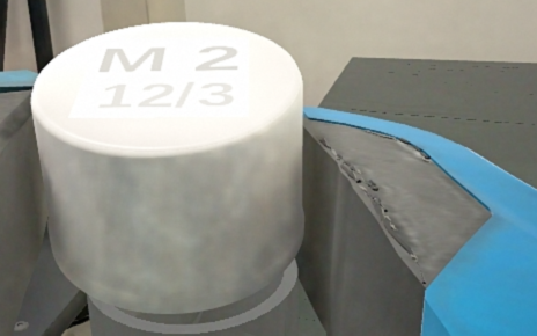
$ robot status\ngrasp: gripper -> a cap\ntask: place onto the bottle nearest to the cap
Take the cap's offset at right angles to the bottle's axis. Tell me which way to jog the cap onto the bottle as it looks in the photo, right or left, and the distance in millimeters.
Right, 1.7 millimeters
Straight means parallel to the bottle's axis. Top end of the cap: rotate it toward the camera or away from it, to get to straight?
Away
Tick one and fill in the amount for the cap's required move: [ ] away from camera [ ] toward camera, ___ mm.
Toward camera, 1.8 mm
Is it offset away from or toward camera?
Away
